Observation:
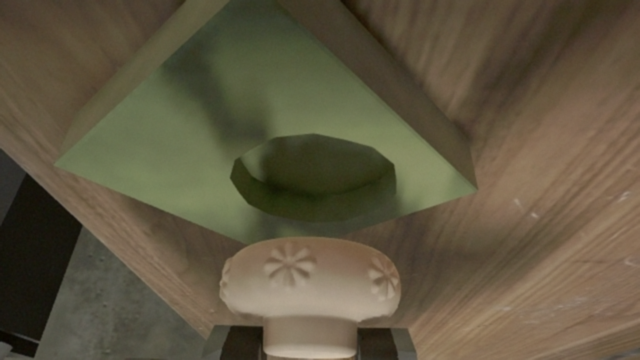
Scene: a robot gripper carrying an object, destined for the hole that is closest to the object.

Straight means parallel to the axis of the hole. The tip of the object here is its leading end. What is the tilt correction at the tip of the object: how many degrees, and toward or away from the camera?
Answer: 4° away from the camera
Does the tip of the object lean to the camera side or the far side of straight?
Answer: It leans to the camera side, by 4°.
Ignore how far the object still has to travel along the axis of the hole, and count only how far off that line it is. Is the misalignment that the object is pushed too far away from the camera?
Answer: Yes
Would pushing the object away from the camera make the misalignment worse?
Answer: Yes
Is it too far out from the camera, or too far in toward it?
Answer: Too far out from the camera, 5 mm.
